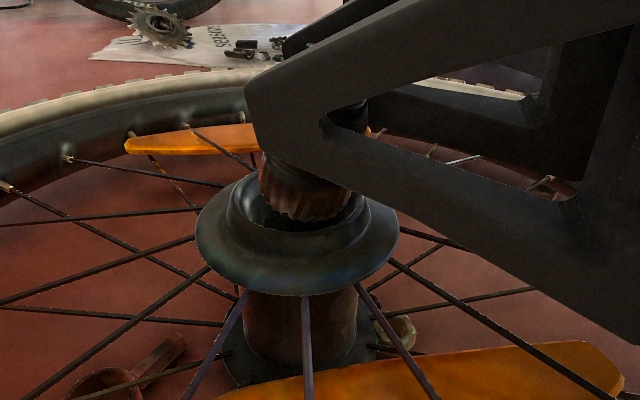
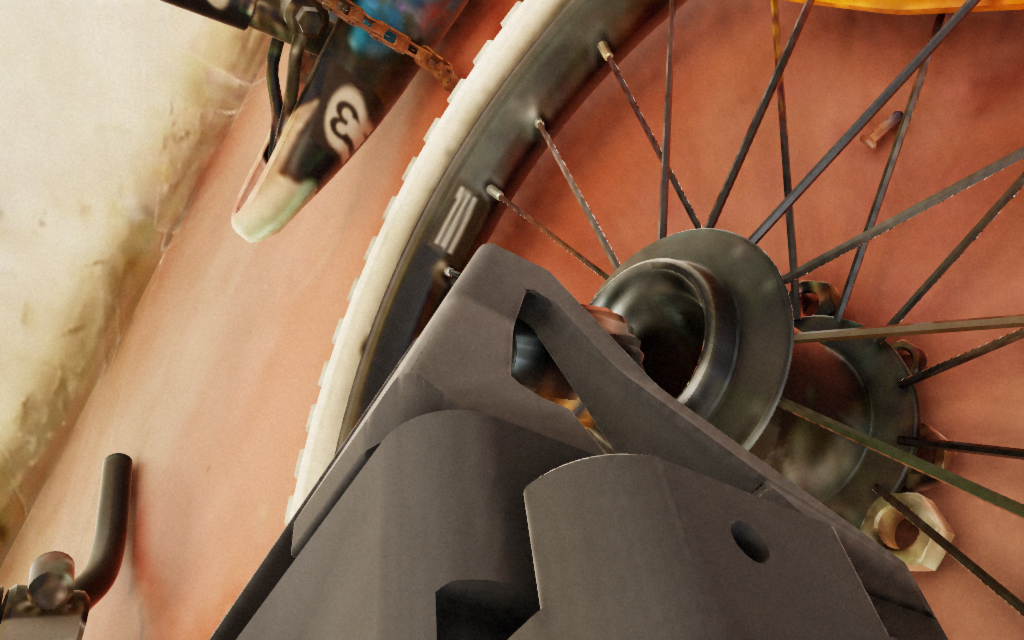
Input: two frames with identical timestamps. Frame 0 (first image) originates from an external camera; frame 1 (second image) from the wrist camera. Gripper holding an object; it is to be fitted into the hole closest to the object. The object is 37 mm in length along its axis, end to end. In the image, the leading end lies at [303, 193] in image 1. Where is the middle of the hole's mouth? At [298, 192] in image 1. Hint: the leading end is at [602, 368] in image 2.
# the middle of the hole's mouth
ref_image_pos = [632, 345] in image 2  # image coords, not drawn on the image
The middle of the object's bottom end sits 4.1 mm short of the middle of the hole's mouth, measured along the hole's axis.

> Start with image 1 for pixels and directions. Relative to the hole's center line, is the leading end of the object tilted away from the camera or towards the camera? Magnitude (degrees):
away, 9.8 degrees
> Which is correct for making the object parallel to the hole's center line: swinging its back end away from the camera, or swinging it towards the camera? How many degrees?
away, 9.8 degrees
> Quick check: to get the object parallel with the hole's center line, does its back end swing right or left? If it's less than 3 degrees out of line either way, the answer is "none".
left
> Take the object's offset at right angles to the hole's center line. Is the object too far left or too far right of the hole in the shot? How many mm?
Right, 1 mm
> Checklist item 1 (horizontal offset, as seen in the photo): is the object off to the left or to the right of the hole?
Right
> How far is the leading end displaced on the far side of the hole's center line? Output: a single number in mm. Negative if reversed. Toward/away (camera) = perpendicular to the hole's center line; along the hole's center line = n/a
-7
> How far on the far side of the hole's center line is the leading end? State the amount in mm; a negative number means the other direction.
-7
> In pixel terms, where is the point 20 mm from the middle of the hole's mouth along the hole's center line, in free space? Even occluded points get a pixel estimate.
[297, 126]
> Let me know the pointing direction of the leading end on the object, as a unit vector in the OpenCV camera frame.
[-0.20, 0.71, 0.68]
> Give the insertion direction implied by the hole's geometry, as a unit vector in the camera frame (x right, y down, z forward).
[-0.02, 0.83, 0.56]
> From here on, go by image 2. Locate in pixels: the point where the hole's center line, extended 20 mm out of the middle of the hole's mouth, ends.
[561, 309]
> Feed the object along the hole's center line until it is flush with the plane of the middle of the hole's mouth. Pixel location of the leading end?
[616, 375]
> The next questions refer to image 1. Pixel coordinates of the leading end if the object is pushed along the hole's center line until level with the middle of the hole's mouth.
[303, 205]
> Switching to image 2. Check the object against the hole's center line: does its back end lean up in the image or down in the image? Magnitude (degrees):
down, 11.8 degrees
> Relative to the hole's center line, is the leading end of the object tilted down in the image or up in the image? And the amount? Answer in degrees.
up, 11.8 degrees
